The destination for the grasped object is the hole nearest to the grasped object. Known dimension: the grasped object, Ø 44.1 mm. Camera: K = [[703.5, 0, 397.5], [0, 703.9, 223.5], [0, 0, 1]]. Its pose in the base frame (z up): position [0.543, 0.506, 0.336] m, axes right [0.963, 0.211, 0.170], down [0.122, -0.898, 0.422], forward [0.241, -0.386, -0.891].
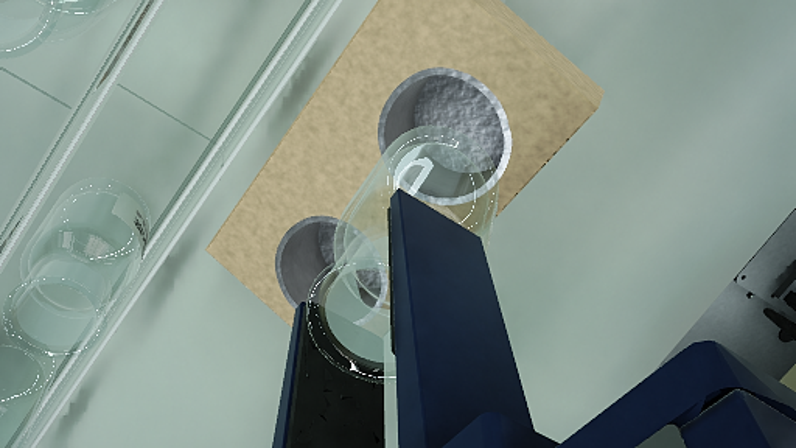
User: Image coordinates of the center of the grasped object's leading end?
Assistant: (437, 184)
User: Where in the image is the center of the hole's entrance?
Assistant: (442, 138)
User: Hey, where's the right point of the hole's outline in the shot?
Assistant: (504, 142)
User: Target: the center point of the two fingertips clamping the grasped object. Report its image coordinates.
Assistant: (385, 277)
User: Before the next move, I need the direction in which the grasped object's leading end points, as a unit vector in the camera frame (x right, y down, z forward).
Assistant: [0.22, -0.43, 0.88]
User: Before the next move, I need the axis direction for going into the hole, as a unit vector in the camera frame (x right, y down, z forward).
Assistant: [0.32, -0.31, 0.90]
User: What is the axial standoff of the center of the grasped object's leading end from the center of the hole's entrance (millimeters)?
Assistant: 14
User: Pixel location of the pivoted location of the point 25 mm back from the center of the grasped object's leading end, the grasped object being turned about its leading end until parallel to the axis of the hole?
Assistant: (416, 204)
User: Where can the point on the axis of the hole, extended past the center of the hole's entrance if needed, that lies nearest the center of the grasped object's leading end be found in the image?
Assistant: (432, 146)
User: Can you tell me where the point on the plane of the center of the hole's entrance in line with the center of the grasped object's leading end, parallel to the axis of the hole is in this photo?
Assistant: (447, 174)
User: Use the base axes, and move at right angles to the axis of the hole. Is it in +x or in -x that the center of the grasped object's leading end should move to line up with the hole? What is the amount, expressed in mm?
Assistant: 4 mm -x
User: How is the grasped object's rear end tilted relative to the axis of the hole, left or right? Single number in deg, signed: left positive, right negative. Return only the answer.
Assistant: -6
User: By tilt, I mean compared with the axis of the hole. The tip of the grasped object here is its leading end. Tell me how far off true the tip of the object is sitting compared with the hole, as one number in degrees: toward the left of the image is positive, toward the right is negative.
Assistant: 6°
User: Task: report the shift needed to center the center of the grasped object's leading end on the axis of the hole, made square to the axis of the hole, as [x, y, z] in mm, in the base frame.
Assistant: [-4.4, 12.6, -2.4]
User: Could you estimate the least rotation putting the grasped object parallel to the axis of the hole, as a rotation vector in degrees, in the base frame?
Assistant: [-5, -7, -2]
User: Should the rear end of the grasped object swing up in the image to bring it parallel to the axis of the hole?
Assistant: yes
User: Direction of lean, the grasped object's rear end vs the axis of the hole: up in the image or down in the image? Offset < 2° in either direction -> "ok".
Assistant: down
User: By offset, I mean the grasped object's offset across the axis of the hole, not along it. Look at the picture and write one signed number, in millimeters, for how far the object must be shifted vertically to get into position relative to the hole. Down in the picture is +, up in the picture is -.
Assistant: -13 mm
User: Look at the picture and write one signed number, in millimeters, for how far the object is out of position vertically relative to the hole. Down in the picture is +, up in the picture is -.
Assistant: +13 mm
